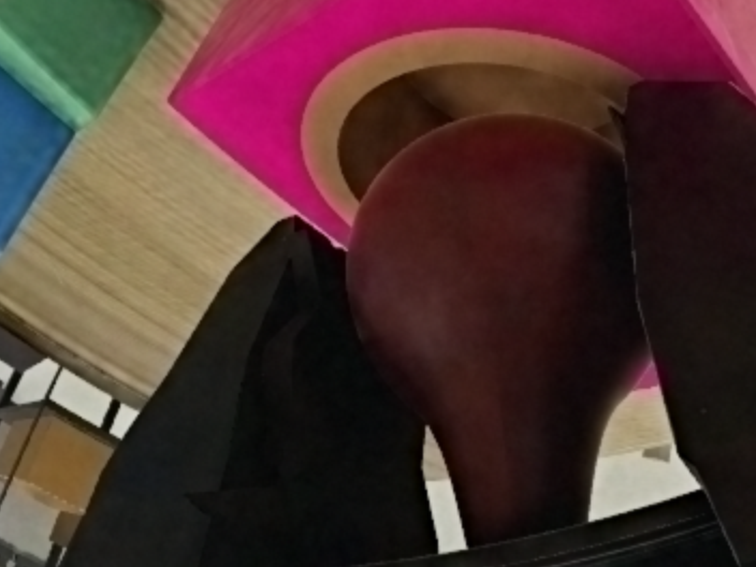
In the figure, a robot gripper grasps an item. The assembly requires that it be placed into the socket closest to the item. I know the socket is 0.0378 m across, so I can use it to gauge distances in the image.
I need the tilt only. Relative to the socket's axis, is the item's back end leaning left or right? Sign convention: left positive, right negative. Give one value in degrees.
-8

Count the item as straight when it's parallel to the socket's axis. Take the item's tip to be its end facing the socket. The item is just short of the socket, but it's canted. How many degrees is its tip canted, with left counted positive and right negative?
+8°

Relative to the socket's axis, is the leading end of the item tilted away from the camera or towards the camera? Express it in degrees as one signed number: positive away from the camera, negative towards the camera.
+12

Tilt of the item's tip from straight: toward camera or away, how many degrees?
Away, 12°

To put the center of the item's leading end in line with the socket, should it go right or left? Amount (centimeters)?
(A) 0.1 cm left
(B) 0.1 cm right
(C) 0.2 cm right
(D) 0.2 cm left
D

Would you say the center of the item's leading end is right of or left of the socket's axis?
right

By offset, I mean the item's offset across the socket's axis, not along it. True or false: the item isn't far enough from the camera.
True
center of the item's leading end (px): (508, 212)
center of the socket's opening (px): (498, 184)
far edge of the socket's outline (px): (485, 268)
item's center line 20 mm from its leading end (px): (516, 359)
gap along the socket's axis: 0.4 cm
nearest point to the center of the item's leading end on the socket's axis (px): (493, 213)
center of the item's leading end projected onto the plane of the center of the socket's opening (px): (512, 182)
